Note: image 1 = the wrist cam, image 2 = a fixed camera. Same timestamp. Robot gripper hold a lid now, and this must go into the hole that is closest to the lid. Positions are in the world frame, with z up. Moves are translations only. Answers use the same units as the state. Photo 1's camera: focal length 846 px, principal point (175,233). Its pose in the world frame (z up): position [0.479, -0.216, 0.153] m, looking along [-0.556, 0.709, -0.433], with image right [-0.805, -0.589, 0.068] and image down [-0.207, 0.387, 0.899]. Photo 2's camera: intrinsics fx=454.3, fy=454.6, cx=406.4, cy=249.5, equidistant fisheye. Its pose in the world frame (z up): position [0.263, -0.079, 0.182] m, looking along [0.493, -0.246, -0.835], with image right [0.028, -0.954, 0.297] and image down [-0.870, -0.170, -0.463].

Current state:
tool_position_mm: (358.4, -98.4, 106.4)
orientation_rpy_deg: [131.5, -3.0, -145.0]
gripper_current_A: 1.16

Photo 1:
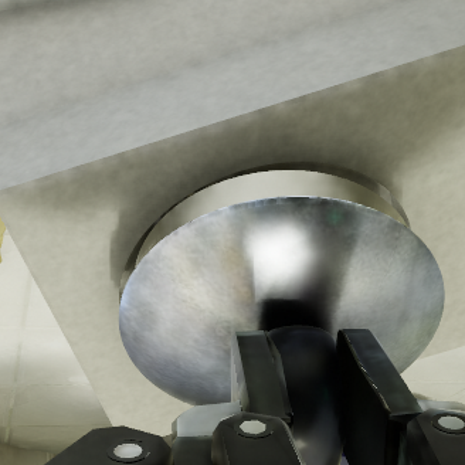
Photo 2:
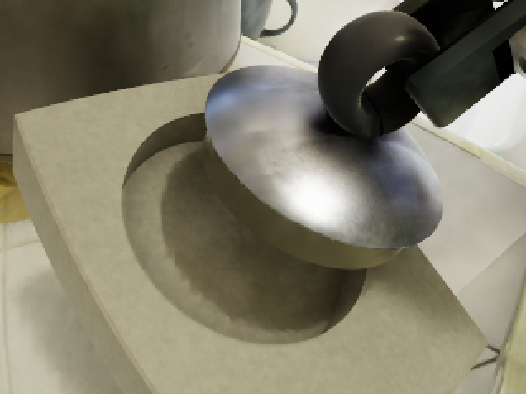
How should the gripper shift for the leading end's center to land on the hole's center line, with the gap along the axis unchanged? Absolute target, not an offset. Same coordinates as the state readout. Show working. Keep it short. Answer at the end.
Now at (358.4, -98.4, 106.4)
Move by (-10.3, 9.5, 5.3)
x: 358.4 - 10.3 = 348.1
y: -98.4 + 9.5 = -88.9
z: 106.4 + 5.3 = 111.7
=> (348.1, -88.9, 111.7)
